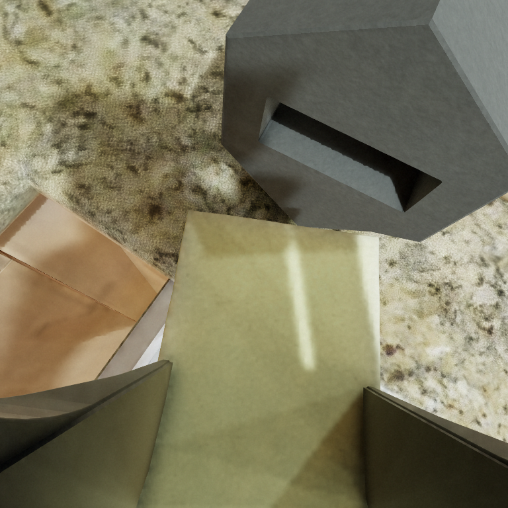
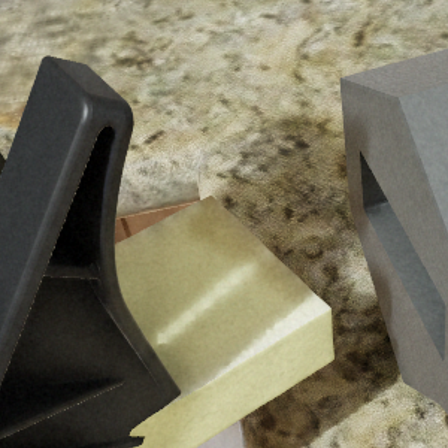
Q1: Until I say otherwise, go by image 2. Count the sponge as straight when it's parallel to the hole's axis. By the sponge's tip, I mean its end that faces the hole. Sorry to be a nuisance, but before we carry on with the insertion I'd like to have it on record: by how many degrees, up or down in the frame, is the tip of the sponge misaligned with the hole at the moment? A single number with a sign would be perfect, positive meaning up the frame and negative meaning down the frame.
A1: +12°

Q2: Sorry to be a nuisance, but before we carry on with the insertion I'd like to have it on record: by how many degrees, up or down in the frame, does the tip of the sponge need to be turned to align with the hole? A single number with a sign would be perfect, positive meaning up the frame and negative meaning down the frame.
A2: -12°

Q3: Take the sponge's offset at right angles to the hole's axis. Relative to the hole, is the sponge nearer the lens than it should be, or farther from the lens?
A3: Farther

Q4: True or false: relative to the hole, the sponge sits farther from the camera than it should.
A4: True

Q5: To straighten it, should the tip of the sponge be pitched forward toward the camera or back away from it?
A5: The tip should be pitched forward toward the camera.

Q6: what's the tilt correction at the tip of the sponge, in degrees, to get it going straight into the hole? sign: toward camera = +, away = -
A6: +15°

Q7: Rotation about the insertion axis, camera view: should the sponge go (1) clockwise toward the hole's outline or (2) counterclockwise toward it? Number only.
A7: 1

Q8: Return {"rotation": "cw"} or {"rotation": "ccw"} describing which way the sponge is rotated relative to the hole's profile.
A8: {"rotation": "ccw"}

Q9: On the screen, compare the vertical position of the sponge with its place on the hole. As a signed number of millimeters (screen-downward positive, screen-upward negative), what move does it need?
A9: +5.5 mm
